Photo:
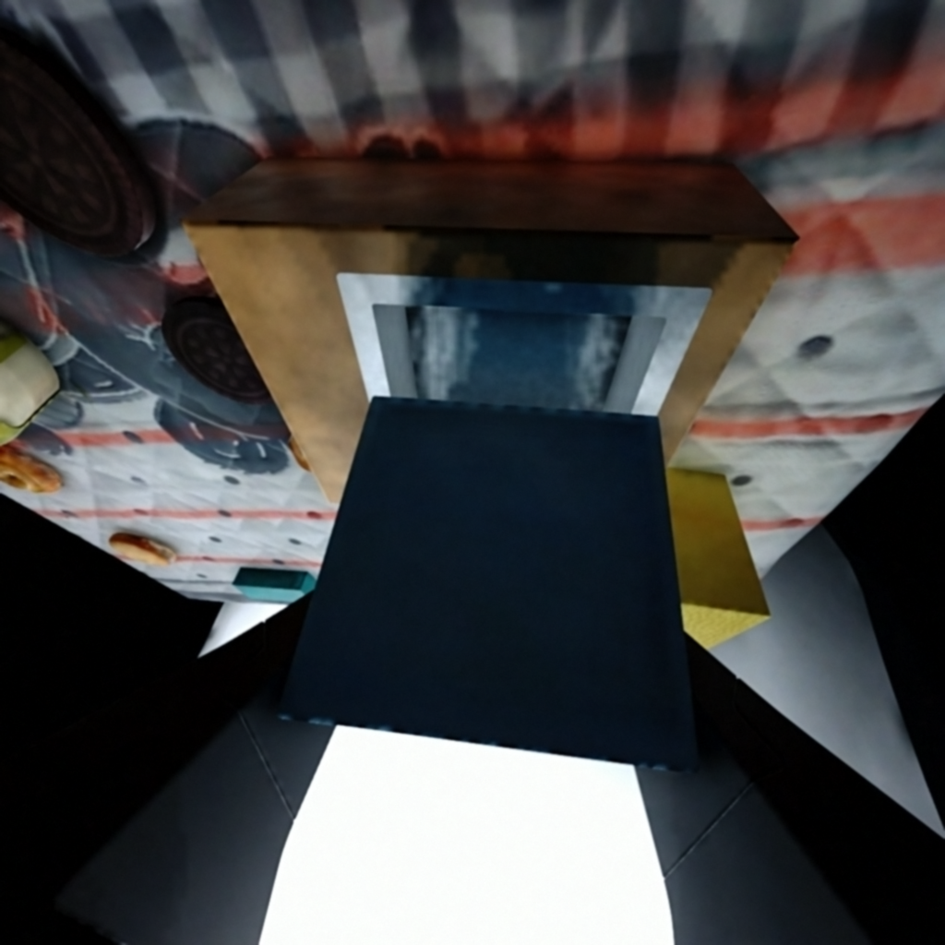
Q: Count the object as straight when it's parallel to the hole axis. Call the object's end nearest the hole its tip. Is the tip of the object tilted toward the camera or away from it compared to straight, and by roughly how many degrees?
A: Toward the camera, 10°
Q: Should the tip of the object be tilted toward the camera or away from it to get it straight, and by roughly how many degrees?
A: Away from the camera, 10°
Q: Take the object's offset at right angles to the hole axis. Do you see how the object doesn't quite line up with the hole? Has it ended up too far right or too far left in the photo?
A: It's ended up too far right.
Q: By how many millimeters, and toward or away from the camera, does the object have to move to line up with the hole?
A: 11.9 mm toward the camera.
